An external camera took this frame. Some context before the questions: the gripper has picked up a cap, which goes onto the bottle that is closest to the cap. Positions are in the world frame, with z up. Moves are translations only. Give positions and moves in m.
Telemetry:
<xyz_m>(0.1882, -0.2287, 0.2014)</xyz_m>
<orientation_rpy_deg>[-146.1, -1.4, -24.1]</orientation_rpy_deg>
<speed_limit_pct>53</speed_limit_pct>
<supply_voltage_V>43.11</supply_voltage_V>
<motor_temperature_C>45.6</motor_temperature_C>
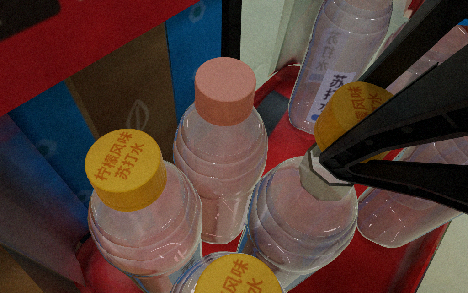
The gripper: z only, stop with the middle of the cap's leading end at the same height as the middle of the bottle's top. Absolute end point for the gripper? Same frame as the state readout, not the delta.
(0.1882, -0.2287, 0.1940)
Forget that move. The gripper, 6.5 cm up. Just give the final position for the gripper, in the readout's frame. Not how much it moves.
(0.1882, -0.2287, 0.2664)
